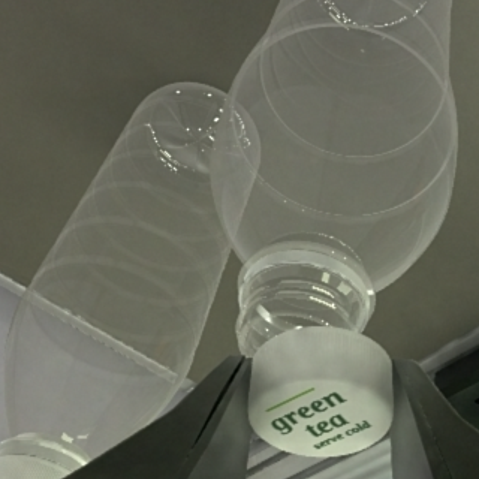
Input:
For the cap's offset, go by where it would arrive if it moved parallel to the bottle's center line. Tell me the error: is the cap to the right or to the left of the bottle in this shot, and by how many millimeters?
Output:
To the right, 6.8 millimeters

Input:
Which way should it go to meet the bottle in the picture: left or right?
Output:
Left

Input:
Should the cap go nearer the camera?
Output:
Yes

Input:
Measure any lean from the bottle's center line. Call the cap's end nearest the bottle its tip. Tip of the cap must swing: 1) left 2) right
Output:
2
